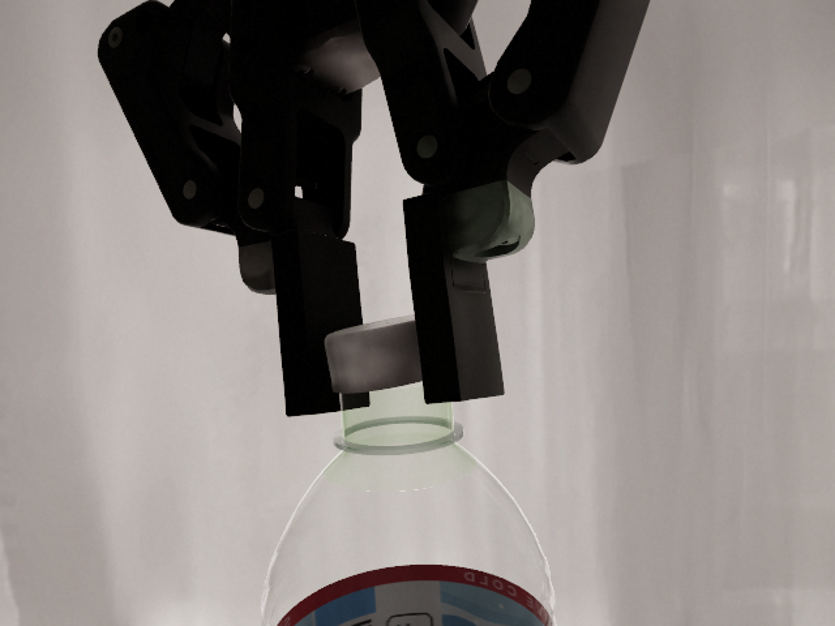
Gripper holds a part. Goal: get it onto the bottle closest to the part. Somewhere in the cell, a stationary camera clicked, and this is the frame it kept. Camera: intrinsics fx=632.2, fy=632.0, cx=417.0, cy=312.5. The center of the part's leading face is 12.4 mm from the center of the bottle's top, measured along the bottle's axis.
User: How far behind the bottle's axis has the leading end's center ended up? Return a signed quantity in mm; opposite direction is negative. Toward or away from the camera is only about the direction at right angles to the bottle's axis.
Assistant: -4.7
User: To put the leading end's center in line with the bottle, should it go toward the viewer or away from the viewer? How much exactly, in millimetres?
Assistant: away, 4.7 mm
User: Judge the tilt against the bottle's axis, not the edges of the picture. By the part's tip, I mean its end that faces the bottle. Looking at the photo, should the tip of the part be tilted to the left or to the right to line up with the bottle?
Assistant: To the left.
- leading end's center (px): [398, 376]
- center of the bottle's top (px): [398, 429]
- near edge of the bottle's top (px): [398, 448]
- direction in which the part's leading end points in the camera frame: [0.19, 0.98, 0.05]
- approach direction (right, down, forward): [0.05, 1.00, 0.07]
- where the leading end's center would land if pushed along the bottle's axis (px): [401, 435]
